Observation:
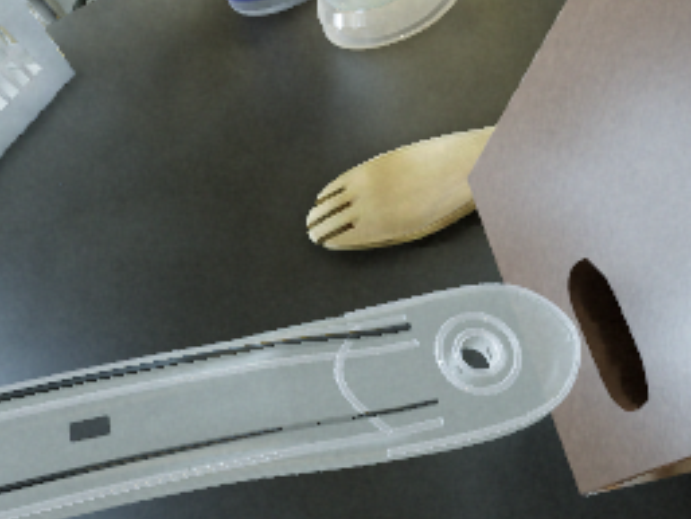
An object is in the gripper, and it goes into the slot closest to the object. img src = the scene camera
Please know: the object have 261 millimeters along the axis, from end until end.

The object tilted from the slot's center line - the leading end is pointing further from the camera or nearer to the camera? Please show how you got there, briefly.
If it were straight, the object would be seen about 49° from end-on
It's seen about 58° from end-on
Its tail end leans 58 - 49 = 9° further from the camera, so its leading end points nearer to the camera
Answer: nearer
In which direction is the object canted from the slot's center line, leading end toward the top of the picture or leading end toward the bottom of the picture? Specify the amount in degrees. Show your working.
Leading end at (571, 334)
50 mm back along its center line: (231, 417)
If it were straight, that would be at (219, 356)
The difference has a component of 66.4 px toward the bottom of the picture
At about 8.31 px/mm, that's 66.4 / 8.31 = 8.0 mm
Its tail end leans asin(8.0 / 50) = 9° that way, so its leading end points toward the top of the picture
Answer: up, 9 deg
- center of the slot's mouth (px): (605, 331)
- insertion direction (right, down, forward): [0.92, -0.07, 0.39]
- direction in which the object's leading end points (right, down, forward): [0.95, -0.23, 0.23]
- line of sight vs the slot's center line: 45 deg
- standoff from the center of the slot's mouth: 5.8 mm
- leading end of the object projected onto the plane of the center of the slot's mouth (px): (600, 332)
